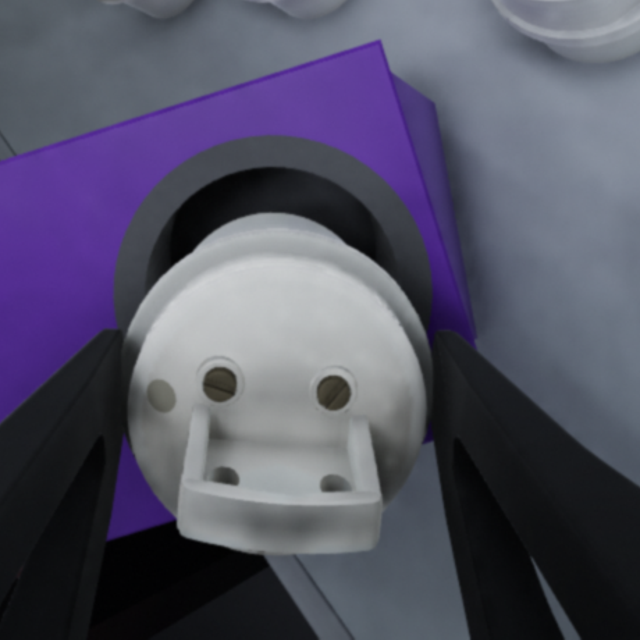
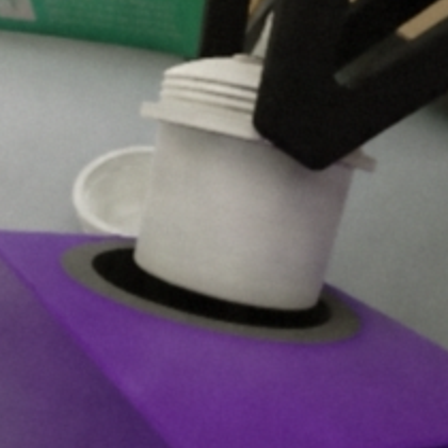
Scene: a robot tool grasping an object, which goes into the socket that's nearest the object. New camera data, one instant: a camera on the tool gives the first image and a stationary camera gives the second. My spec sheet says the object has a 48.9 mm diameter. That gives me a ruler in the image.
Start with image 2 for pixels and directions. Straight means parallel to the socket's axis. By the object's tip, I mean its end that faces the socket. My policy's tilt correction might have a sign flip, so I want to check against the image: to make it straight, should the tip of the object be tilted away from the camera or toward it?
The tip should be tilted away from the camera.
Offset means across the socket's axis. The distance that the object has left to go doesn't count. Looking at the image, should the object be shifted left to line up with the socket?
Yes
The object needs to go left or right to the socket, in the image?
Left
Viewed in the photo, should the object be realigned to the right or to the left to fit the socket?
Left
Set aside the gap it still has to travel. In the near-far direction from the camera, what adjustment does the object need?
Move it nearer the camera.
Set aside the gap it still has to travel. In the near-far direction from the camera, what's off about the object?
It's too far from the camera.
